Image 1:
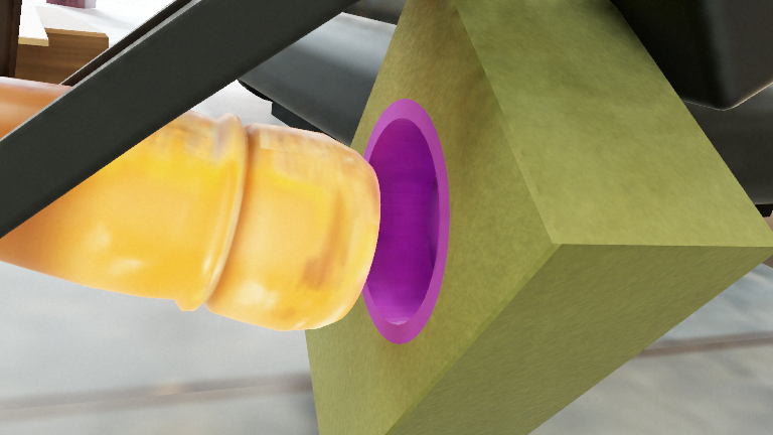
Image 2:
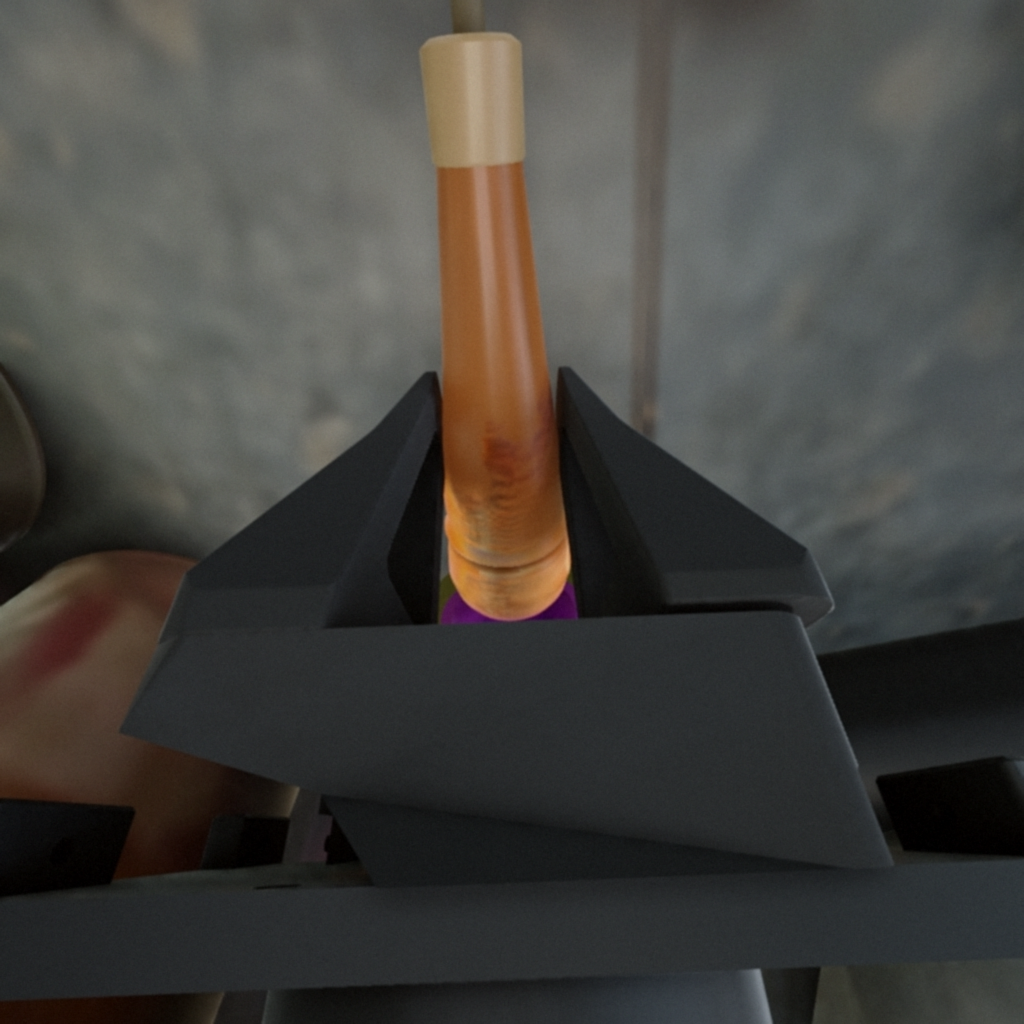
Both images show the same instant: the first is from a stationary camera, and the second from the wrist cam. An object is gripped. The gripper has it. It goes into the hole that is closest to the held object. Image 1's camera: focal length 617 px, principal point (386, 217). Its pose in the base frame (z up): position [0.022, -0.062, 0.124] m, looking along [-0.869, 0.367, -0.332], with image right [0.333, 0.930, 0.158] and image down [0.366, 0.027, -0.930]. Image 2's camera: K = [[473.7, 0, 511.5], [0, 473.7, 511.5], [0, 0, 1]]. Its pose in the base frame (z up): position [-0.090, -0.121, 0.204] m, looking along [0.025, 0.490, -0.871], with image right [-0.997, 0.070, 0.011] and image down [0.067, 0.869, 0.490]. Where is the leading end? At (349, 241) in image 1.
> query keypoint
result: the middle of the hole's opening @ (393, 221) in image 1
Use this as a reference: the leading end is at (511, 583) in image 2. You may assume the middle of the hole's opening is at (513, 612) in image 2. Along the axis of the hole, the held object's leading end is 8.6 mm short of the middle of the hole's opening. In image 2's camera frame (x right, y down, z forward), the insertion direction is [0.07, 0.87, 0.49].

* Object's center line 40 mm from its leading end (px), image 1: (136, 195)
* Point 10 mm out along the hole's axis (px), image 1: (346, 219)
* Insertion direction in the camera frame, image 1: [0.93, 0.03, 0.37]
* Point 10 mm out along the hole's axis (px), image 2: (511, 588)
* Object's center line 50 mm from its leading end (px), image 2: (501, 457)
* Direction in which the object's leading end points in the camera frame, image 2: [0.05, 0.76, 0.65]
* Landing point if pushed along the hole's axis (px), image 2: (513, 603)
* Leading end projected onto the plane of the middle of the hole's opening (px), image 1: (390, 242)
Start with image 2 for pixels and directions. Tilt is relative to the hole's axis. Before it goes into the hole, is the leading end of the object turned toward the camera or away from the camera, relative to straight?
away
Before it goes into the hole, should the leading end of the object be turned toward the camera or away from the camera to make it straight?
toward
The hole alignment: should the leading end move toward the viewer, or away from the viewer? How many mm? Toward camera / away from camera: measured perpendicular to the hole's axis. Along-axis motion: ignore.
Toward, 4.6 mm
